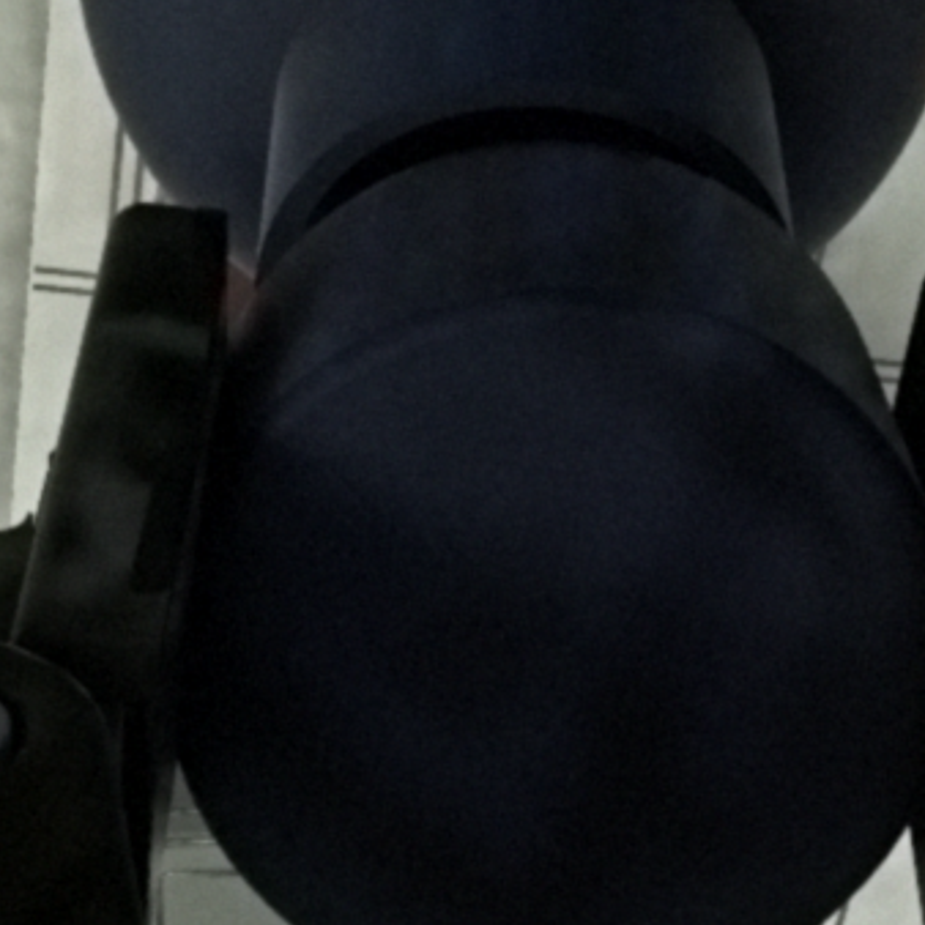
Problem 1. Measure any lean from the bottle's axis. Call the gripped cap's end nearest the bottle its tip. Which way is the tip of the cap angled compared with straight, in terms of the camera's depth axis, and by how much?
Away from the camera, 18°

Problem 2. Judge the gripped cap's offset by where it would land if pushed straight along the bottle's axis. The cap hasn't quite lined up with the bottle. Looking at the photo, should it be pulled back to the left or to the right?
It should be pulled back to the left.

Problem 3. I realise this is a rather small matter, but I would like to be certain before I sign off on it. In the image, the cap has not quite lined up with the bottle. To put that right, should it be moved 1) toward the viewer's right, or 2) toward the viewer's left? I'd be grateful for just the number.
2
